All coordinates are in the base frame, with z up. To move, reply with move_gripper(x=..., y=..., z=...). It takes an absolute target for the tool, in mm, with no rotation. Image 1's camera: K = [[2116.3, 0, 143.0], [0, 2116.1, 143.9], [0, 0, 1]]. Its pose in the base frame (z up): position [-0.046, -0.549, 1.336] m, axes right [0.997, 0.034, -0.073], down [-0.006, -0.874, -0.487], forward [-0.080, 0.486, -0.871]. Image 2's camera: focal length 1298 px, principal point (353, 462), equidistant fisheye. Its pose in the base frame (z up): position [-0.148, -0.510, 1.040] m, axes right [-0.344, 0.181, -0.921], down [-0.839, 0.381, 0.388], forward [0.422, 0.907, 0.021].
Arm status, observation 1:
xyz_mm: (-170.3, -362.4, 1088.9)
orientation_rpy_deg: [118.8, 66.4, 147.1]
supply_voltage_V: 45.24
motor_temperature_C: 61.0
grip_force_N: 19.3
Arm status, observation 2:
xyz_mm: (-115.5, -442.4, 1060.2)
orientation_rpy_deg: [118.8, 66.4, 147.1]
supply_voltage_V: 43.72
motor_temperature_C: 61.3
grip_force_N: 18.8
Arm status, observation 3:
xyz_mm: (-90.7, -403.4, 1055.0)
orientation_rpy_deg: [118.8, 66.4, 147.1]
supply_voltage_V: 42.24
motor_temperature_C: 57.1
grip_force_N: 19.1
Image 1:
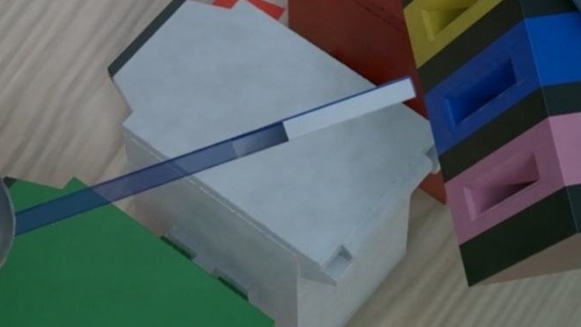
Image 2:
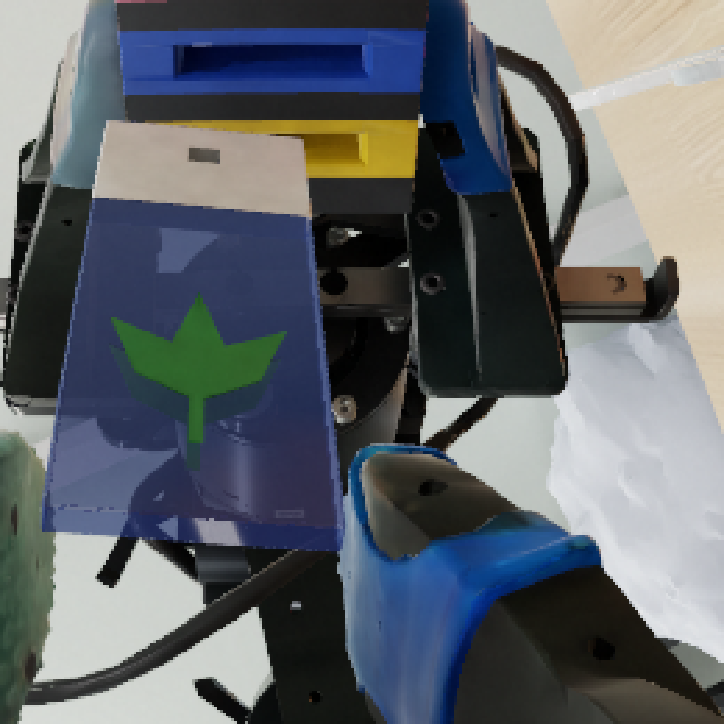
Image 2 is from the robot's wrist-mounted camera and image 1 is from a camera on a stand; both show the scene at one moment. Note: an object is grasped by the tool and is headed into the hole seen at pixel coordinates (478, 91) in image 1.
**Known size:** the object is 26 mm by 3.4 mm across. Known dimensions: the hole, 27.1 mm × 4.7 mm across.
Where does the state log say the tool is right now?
(-90.7, -403.4, 1055.0)
